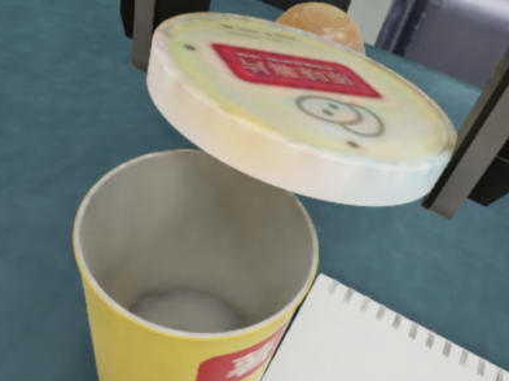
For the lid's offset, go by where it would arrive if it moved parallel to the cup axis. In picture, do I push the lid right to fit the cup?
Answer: No

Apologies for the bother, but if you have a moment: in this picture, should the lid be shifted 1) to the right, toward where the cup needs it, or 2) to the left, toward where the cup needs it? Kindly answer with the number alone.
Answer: 2

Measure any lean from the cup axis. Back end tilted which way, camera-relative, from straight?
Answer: Away from the camera.

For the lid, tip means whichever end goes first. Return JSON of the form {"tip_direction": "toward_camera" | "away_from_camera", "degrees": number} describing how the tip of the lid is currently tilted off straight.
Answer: {"tip_direction": "toward_camera", "degrees": 10.9}

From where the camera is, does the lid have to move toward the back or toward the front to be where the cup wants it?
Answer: front

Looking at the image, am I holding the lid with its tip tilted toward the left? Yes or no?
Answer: Yes

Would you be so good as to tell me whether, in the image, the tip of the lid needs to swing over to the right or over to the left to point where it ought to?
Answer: It needs to swing 3.9° over to the right.

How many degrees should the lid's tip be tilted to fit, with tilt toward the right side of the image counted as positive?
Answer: 3.9°
